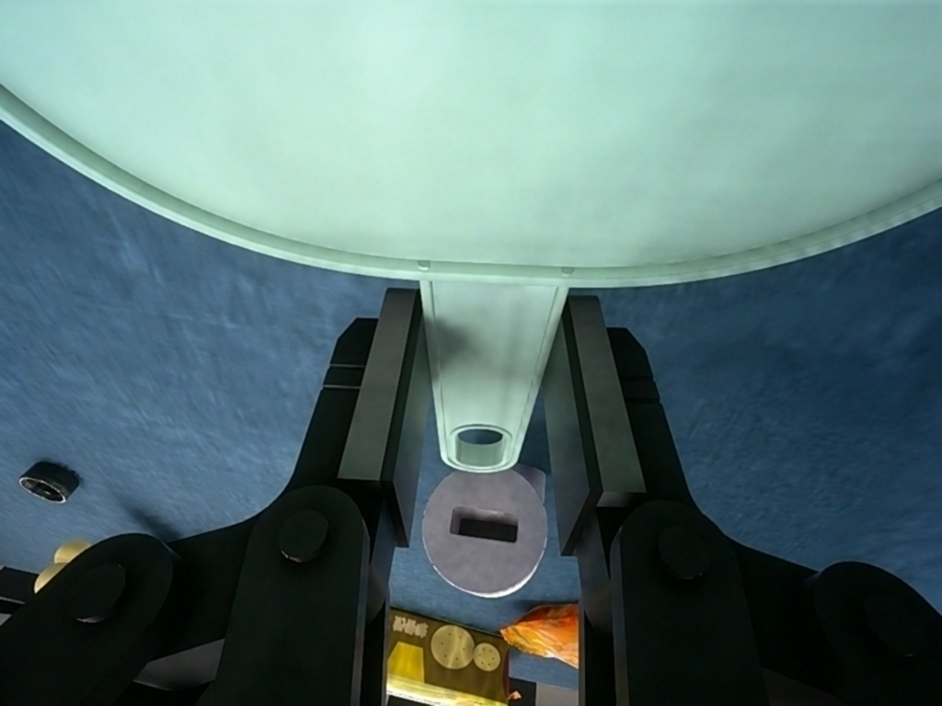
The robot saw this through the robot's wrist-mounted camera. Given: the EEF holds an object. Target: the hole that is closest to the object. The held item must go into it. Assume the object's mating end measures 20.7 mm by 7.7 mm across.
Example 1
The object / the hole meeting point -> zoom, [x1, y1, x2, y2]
[340, 310, 640, 610]
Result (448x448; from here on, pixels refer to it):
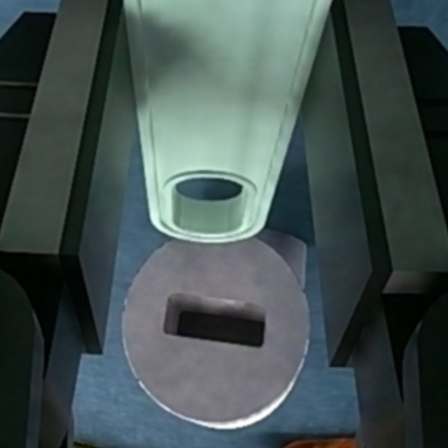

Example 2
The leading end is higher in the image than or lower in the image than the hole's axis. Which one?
higher

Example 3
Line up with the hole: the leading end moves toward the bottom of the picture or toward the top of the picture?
down

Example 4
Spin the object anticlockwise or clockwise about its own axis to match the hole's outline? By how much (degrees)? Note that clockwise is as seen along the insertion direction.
clockwise, 6 degrees

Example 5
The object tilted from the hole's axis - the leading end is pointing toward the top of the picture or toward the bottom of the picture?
down

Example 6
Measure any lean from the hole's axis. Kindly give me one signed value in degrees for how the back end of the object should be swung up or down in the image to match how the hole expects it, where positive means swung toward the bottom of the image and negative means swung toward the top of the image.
+7°

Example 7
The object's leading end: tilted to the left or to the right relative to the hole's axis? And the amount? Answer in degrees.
left, 6 degrees

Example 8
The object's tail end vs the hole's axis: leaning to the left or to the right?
right

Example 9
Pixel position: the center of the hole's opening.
(214, 319)

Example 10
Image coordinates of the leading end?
(206, 224)

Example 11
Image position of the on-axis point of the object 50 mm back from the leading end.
(219, 79)

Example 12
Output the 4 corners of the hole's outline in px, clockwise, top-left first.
(168, 291), (267, 304), (263, 348), (162, 333)

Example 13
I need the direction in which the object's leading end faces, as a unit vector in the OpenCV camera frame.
[-0.02, 0.57, 0.82]

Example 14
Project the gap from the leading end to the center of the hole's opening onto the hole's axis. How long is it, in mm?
Hard to tell when looking along the axis: probably 17 to 34 mm. A look from the side would settle it.

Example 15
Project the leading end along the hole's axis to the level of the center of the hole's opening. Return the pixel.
(215, 261)

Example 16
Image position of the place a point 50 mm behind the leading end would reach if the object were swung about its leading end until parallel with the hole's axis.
(179, 118)

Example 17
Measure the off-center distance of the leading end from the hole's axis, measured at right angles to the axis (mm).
13 mm
